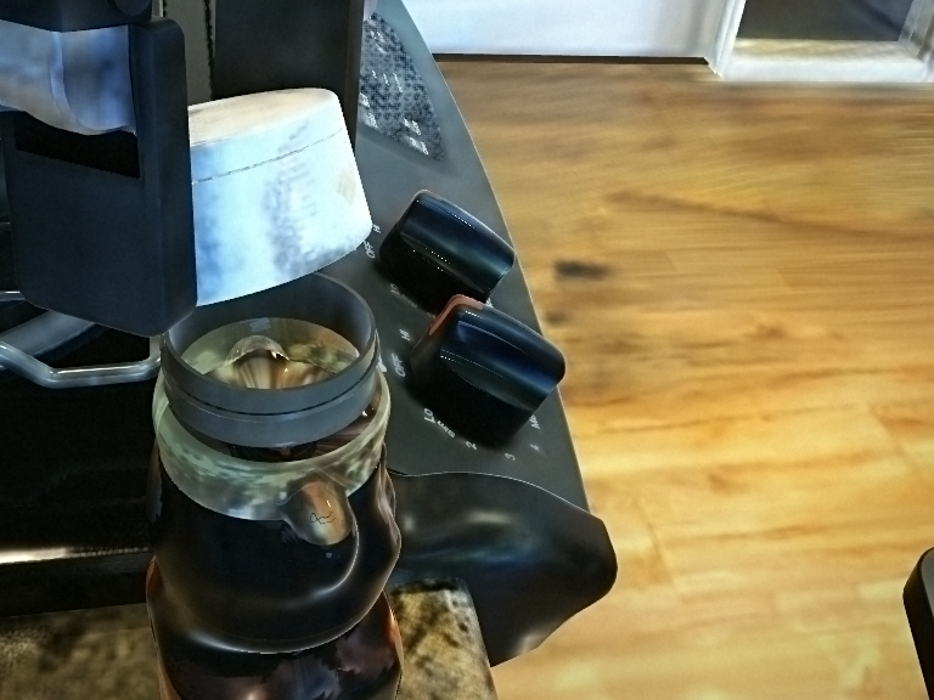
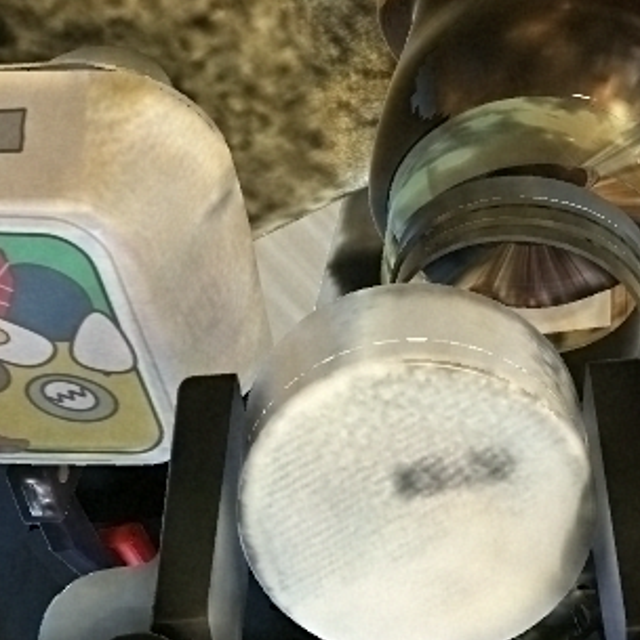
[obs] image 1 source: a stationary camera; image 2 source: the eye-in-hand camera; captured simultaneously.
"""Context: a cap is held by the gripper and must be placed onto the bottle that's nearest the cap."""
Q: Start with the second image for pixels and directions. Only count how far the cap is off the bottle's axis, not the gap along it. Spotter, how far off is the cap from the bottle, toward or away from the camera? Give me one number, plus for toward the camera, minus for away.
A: -1 mm
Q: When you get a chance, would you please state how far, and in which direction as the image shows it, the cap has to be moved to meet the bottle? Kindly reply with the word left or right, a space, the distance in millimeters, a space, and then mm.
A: right 11 mm
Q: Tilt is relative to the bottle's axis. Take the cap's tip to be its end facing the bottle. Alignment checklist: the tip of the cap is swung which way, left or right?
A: left
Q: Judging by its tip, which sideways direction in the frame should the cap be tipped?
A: Right
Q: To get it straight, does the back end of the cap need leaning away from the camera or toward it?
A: Away from the camera
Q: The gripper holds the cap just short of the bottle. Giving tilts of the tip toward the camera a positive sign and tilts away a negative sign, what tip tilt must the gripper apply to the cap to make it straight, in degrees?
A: +22.0°
